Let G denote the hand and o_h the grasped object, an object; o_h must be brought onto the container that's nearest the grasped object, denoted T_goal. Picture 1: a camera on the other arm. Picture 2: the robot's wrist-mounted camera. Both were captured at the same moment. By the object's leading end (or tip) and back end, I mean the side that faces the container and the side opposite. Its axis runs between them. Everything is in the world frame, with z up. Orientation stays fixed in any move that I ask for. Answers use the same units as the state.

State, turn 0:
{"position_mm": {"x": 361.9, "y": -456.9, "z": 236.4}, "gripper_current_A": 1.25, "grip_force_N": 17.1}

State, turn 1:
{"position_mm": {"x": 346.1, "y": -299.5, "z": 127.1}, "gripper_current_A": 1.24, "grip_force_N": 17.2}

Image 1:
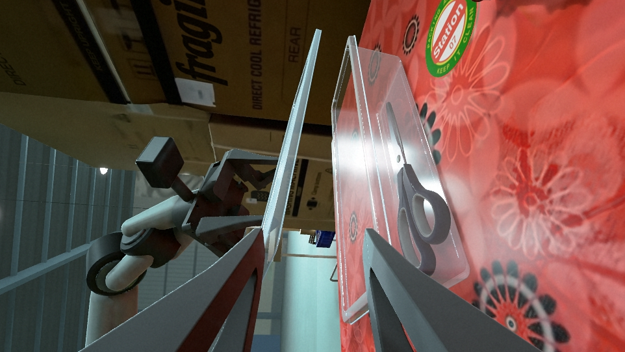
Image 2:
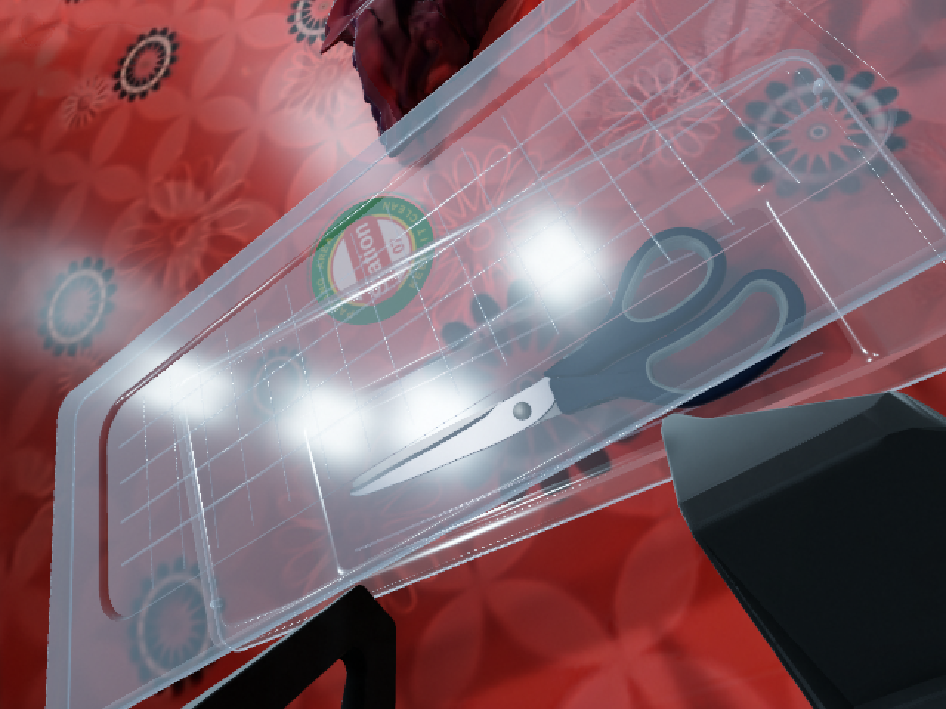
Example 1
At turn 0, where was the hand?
{"x": 361.9, "y": -456.9, "z": 236.4}
